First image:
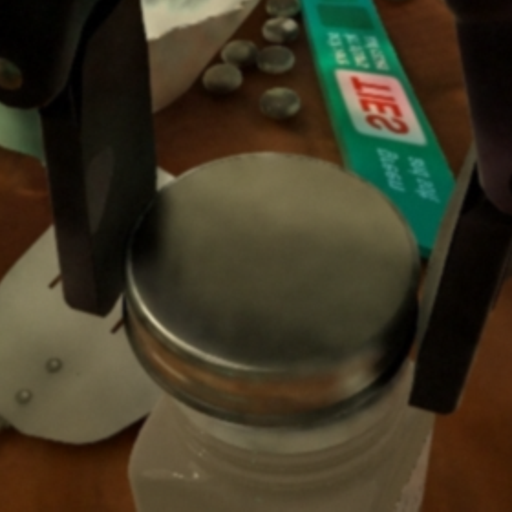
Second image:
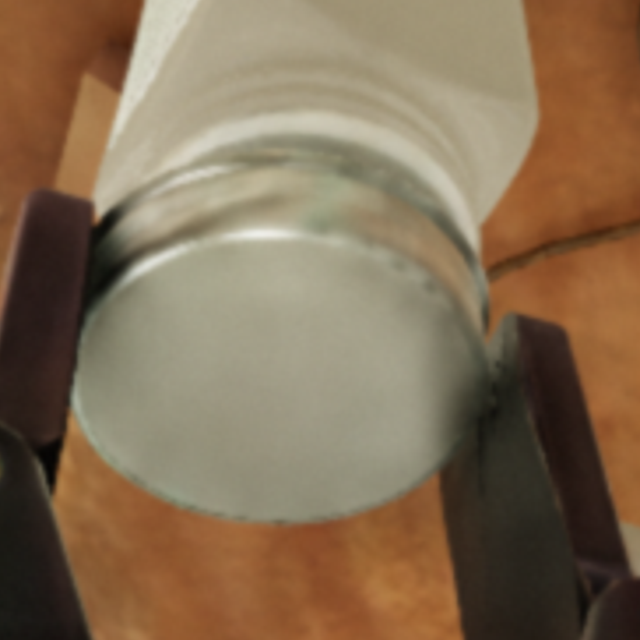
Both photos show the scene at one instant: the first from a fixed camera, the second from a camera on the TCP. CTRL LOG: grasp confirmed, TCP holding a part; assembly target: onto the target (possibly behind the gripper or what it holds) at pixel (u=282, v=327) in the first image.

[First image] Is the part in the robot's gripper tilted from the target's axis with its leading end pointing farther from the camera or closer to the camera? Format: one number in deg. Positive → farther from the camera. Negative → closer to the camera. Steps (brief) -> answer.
Leading end at (269, 298)
10 mm back along its center line: (270, 255)
If it were straight, that would be at (267, 249)
The difference has a component of 5.2 px closer to the camera
At about 4.66 px/mm, that's 5.2 / 4.66 = 1.1 mm
Its rear end leans asin(1.1 / 10) = 6° that way, so its leading end points farther from the camera
Answer: 6

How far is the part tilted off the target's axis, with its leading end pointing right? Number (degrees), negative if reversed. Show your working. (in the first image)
Leading end at (269, 298)
10 mm back along its center line: (270, 255)
If it were straight, that would be at (267, 249)
The difference has a component of 3.3 px right
At about 6.92 px/mm, that's 3.3 / 6.92 = 0.5 mm
Its rear end leans asin(0.5 / 10) = 3° that way, so its leading end points left
Answer: -3
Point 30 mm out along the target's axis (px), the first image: (277, 174)
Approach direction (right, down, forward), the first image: [0.07, 0.79, 0.61]
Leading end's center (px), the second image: (277, 313)
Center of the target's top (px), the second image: (297, 285)
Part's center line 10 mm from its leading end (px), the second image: (275, 381)
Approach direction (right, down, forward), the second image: [0.08, -0.53, 0.85]
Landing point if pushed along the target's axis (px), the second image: (280, 280)
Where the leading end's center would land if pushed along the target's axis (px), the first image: (270, 325)
